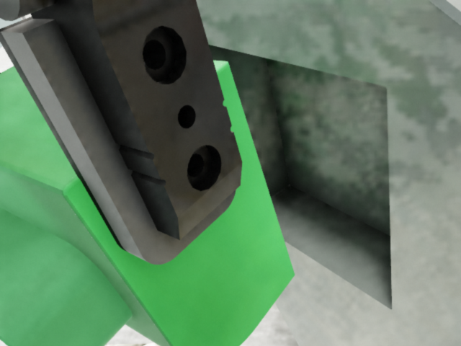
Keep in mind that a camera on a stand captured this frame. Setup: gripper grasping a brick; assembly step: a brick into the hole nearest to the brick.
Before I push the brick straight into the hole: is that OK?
Not yet. Swing the brick's tail end 12° up in the image and 9° away from the camera, pivoting on its leading end. Shift the brick 18.1 mm down in the image and 8.3 mm toward the camera. Then push it straight in.
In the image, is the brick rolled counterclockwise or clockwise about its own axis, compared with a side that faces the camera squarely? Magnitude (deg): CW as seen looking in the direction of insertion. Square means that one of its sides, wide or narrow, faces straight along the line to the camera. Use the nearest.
clockwise, 34°
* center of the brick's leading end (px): (173, 163)
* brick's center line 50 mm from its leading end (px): (6, 308)
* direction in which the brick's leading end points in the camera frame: [0.55, -0.64, 0.53]
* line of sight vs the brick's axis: 63°
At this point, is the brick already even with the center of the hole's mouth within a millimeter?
no
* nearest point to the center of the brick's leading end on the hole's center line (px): (219, 218)
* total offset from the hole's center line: 19.9 mm
